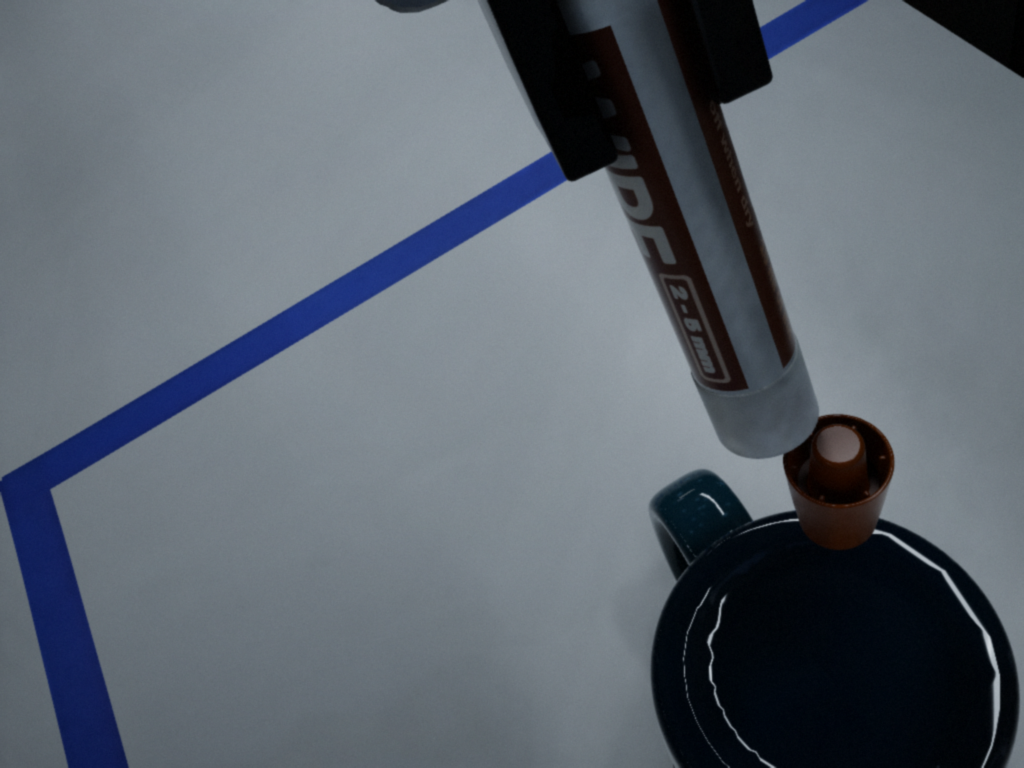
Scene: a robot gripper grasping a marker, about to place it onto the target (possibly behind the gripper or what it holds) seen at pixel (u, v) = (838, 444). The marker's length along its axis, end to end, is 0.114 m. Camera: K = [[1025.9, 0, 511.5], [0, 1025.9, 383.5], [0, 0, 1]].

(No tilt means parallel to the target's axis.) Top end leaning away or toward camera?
away

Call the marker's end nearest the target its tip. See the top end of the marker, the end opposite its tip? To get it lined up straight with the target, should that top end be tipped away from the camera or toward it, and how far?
Toward the camera, 11 degrees.

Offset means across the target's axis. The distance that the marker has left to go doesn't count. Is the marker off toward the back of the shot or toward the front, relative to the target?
Toward the back

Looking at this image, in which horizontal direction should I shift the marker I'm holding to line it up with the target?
To the right.

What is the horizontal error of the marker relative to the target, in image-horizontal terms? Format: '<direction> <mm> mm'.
left 12 mm

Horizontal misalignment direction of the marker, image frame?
left

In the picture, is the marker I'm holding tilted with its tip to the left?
No
